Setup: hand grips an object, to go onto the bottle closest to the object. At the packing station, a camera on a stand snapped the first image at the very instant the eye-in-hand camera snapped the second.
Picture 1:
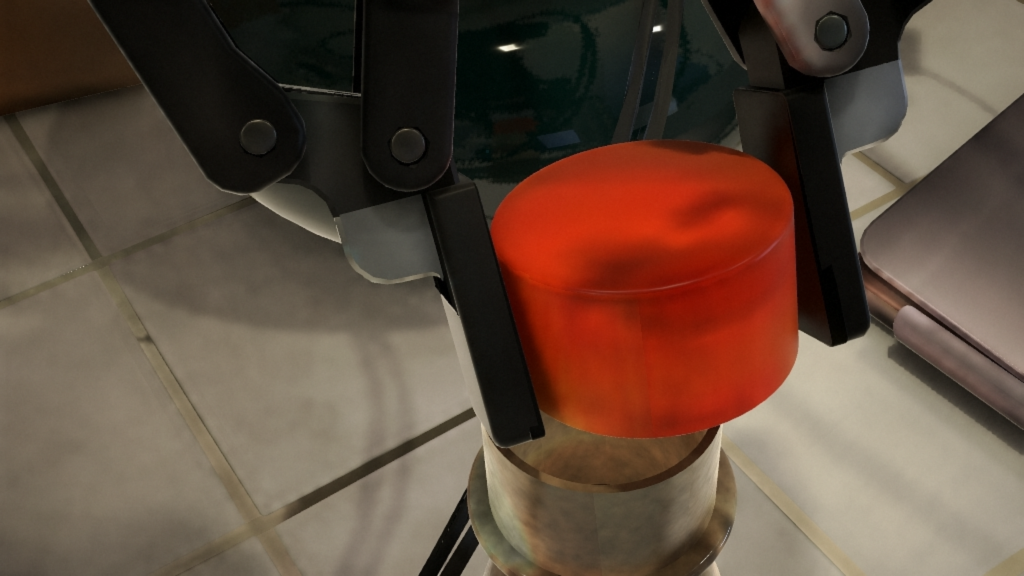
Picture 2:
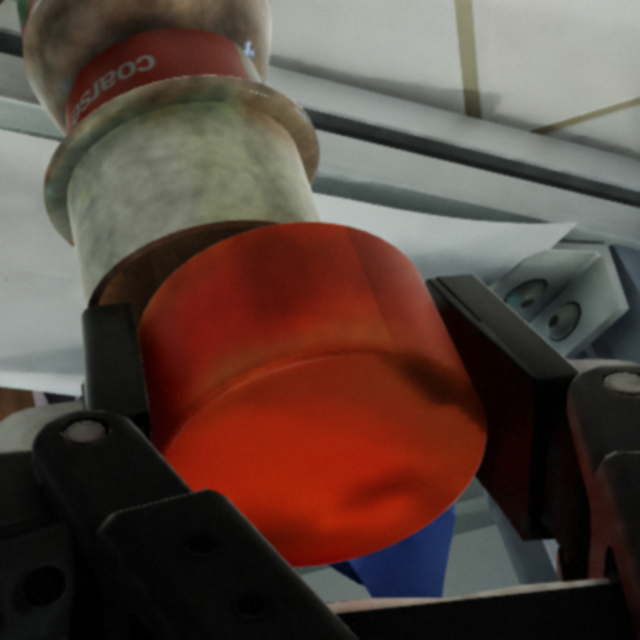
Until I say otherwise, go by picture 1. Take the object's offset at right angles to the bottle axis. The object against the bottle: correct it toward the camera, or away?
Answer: toward the camera
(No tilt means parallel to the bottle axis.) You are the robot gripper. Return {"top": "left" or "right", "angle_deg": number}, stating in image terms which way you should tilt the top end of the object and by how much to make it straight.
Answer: {"top": "right", "angle_deg": 7}
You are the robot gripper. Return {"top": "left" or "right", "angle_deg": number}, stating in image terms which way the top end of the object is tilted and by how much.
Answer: {"top": "left", "angle_deg": 7}
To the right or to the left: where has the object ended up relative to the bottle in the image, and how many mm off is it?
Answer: To the right, 8.0 mm
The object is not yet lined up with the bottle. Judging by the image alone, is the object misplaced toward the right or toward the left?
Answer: Toward the right
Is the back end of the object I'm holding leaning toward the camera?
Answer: No.
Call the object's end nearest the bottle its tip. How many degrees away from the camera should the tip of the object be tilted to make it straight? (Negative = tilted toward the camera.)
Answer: 11°
